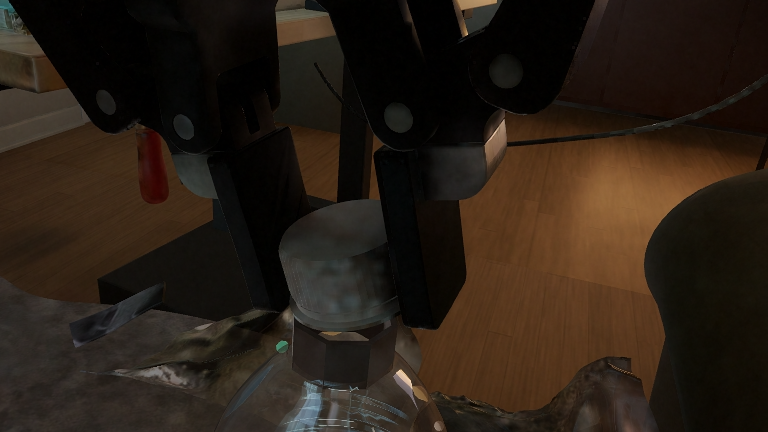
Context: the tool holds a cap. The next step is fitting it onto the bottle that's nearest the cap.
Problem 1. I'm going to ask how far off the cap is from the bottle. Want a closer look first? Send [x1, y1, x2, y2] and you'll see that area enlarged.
[210, 180, 460, 430]
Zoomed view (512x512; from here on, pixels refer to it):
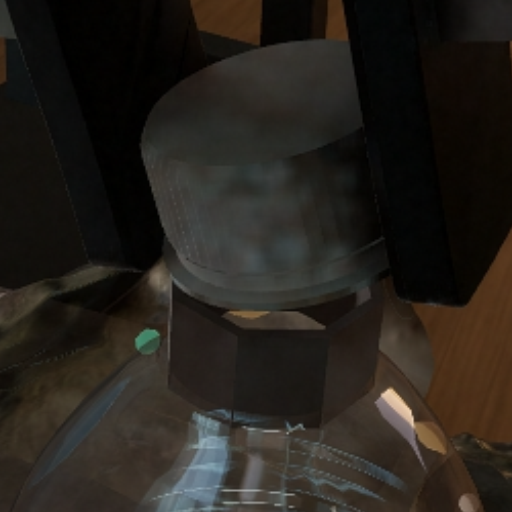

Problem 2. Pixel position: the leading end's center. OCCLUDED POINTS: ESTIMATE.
(304, 225)

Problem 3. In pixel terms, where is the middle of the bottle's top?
(276, 274)

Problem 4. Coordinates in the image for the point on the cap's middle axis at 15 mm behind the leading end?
(274, 102)

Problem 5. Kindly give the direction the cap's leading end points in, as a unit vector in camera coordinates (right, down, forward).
[0.19, 0.88, 0.43]

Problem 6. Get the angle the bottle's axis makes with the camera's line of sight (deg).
57°

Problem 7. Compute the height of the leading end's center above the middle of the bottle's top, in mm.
7 mm

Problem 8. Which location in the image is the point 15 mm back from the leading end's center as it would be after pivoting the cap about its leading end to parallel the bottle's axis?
(316, 99)

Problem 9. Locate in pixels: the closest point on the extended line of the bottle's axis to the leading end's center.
(281, 219)

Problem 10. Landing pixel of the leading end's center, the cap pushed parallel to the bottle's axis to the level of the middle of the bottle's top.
(299, 280)

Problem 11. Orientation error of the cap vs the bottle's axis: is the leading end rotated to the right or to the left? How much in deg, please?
right, 17°

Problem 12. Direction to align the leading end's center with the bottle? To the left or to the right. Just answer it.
left

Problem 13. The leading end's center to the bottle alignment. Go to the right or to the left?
left

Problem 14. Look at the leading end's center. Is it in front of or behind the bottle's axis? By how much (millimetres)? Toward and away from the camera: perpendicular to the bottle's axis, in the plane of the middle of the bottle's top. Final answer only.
in front, 1 mm

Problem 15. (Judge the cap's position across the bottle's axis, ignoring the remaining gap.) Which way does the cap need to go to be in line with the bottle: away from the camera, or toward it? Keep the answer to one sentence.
It needs to go away from the camera.

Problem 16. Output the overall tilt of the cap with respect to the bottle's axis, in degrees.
17°
